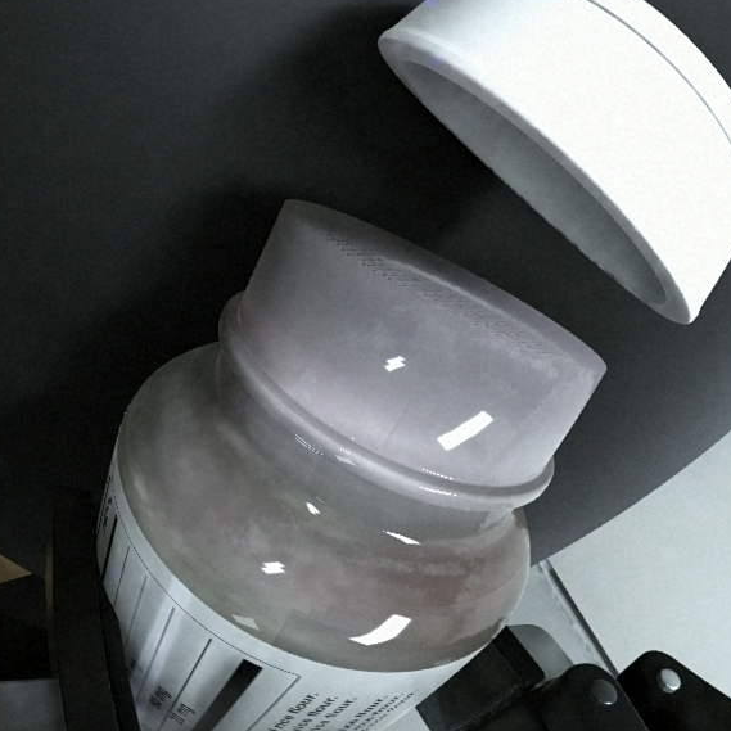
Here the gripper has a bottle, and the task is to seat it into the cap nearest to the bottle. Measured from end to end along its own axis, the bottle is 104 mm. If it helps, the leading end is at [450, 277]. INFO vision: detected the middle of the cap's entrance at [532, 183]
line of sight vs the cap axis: 83°
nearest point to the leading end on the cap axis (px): [449, 274]
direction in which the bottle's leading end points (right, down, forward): [0.44, -0.89, -0.15]
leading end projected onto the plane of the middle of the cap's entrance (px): [535, 183]
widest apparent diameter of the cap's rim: 359 px
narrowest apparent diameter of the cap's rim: 51 px
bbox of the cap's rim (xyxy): [400, 59, 666, 304]
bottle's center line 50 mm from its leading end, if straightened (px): [197, 531]

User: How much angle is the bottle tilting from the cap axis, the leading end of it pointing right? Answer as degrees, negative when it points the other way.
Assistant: -15

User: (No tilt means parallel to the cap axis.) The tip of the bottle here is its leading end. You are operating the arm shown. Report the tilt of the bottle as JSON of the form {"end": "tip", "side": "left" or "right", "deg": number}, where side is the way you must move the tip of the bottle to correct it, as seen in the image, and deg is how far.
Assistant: {"end": "tip", "side": "right", "deg": 15}
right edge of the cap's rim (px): [653, 302]

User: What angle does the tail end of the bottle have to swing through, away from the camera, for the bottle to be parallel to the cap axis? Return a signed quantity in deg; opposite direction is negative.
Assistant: 1
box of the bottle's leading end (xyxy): [286, 198, 606, 371]
